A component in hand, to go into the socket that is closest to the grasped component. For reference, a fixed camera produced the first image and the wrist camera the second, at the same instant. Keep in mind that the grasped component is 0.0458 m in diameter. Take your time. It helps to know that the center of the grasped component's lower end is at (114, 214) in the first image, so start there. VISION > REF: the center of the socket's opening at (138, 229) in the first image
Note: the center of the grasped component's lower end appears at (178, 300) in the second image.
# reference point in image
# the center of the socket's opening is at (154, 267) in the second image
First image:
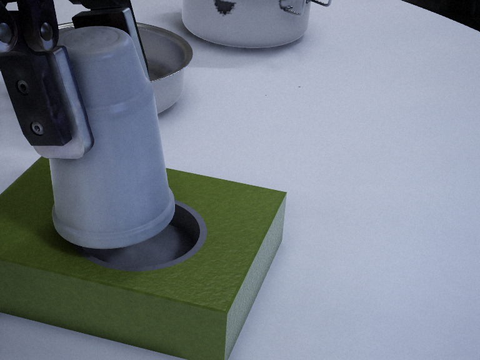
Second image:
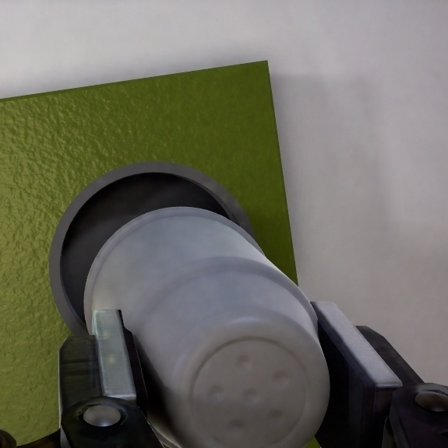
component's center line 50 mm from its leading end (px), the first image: (98, 95)
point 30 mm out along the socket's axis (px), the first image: (138, 162)
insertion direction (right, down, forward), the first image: [-0.06, 0.86, 0.51]
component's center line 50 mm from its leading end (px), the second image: (222, 359)
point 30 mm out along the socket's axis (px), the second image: (166, 281)
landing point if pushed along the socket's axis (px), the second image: (175, 295)
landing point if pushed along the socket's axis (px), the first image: (115, 231)
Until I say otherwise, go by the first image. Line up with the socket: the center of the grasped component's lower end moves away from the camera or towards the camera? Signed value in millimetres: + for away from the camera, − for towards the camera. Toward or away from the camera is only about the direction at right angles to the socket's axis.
0
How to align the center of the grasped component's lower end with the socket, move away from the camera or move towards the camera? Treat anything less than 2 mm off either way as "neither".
neither
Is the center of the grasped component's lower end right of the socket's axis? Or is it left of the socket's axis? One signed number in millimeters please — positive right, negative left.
-9
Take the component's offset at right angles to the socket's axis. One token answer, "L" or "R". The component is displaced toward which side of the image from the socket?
L
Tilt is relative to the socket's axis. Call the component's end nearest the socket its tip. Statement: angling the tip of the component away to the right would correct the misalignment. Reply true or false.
false
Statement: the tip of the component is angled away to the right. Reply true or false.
true
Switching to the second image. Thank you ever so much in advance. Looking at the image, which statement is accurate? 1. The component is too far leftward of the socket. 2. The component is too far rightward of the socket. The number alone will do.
2
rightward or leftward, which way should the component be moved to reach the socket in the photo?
leftward
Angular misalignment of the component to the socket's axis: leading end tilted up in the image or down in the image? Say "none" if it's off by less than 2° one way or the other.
up
